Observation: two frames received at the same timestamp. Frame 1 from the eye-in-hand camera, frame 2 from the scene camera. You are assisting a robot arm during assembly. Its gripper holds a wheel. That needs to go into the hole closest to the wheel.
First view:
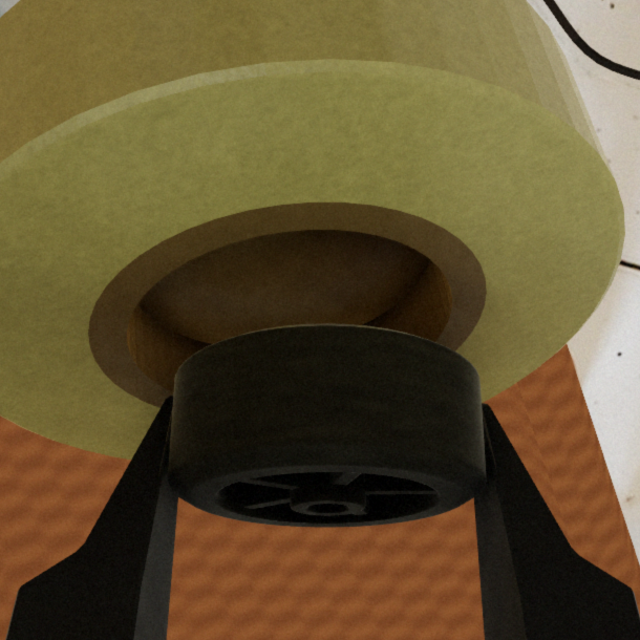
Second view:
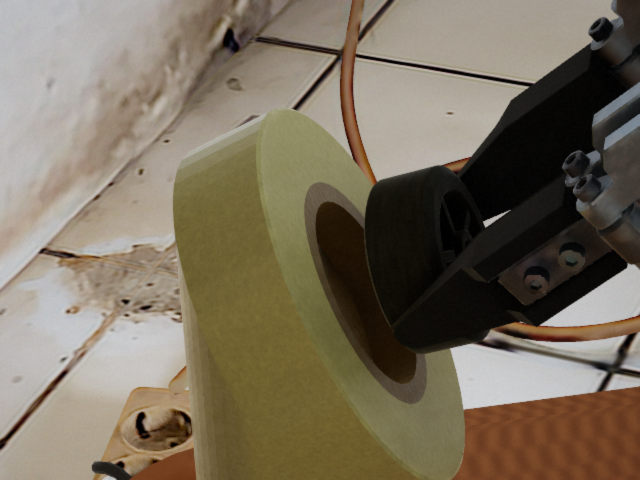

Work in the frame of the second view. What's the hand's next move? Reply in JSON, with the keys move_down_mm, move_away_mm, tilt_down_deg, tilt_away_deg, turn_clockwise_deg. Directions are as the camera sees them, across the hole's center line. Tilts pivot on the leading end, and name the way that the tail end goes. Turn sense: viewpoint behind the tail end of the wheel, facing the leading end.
{"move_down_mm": 2.2, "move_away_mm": -3.1, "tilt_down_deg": -11, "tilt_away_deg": 4, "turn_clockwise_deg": 0}
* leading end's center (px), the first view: (328, 371)
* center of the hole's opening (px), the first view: (293, 332)
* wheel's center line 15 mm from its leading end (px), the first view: (328, 478)
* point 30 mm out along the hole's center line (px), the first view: (326, 536)
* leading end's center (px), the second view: (393, 269)
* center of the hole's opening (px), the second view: (367, 292)
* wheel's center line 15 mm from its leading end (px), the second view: (453, 254)
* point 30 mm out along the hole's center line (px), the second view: (482, 238)
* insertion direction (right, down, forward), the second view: [-0.86, 0.41, 0.32]
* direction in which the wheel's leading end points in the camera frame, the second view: [-0.90, 0.22, 0.38]
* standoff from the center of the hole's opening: 7.1 mm
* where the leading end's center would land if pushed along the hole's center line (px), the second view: (366, 281)
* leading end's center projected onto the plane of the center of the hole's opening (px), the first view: (320, 328)

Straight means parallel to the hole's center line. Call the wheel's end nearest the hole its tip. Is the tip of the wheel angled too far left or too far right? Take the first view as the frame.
Too far right

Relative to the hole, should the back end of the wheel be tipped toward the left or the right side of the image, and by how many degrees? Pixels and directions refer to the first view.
Toward the right side, 9 degrees

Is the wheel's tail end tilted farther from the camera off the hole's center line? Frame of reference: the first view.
yes

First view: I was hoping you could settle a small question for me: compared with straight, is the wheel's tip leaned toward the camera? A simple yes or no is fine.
Yes

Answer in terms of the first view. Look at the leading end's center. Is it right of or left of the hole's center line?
right

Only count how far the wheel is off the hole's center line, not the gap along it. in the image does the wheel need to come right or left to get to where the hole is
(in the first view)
left
